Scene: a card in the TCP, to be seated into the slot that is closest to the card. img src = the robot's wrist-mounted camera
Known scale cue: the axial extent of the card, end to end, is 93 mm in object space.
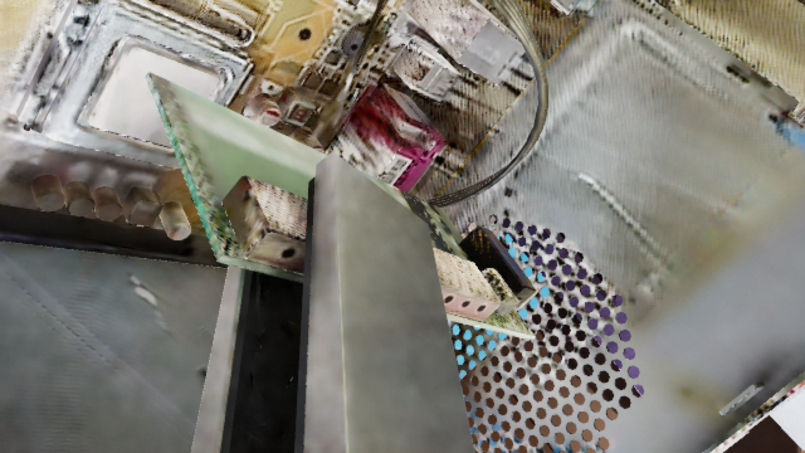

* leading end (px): (494, 260)
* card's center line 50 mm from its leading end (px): (371, 210)
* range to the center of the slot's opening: 23.8 cm
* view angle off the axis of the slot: 26.1°
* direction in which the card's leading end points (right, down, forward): [0.62, 0.25, 0.75]
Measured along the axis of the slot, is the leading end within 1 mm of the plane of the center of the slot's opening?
no
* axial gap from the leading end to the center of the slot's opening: 66.3 mm
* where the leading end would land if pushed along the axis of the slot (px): (597, 281)
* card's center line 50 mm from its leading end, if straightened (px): (365, 234)
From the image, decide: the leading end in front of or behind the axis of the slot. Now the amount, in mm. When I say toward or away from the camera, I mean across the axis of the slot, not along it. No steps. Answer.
in front, 10.6 mm
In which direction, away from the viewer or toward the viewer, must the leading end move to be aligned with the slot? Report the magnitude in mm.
away, 10.6 mm
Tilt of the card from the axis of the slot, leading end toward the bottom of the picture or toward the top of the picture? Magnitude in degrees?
down, 5.9°
